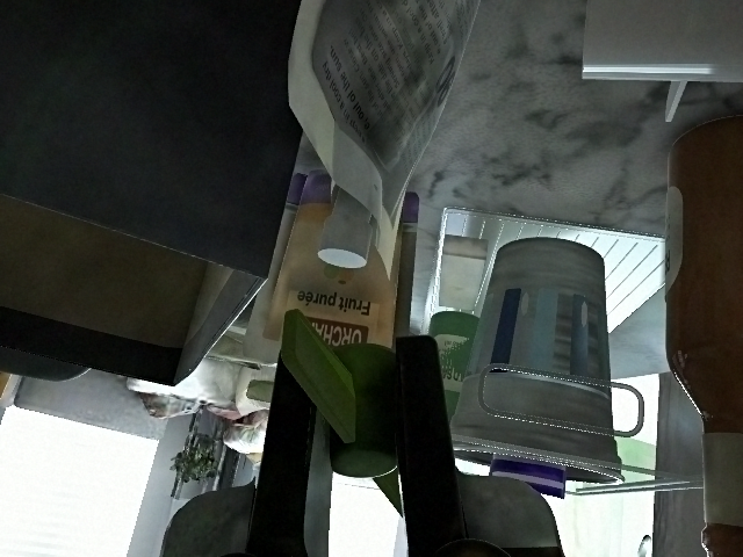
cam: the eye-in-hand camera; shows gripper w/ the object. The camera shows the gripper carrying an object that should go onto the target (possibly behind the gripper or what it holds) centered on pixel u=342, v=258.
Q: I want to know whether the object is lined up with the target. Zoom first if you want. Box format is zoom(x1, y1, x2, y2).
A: zoom(200, 190, 540, 530)
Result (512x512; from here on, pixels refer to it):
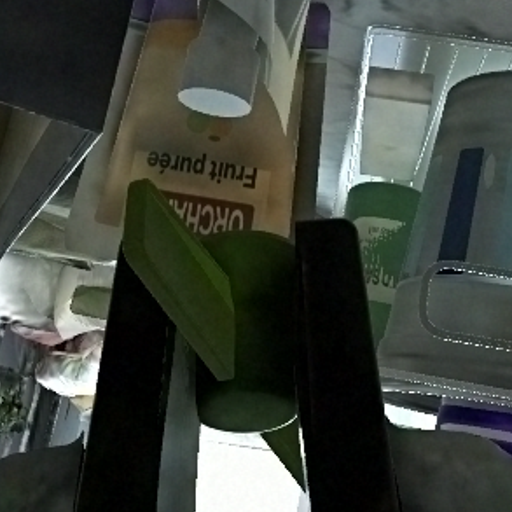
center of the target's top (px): [214, 103]
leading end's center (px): [242, 258]
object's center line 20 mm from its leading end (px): [243, 409]
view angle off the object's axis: 57°
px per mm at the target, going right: 7.6
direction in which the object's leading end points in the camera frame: [-0.02, -0.76, 0.65]
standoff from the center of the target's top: 19.6 mm
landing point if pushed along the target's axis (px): [269, 114]
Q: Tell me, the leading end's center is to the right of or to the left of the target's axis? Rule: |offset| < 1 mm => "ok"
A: right
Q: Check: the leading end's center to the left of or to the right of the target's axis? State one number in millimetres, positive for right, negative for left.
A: 7.4
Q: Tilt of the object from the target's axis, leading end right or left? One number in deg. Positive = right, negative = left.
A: -9
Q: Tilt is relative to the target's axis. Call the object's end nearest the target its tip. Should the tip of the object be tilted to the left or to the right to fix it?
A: The tip should be tilted to the right.
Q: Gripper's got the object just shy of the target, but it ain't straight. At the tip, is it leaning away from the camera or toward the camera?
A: Away
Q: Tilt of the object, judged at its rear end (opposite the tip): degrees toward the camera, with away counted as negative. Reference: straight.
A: 22°
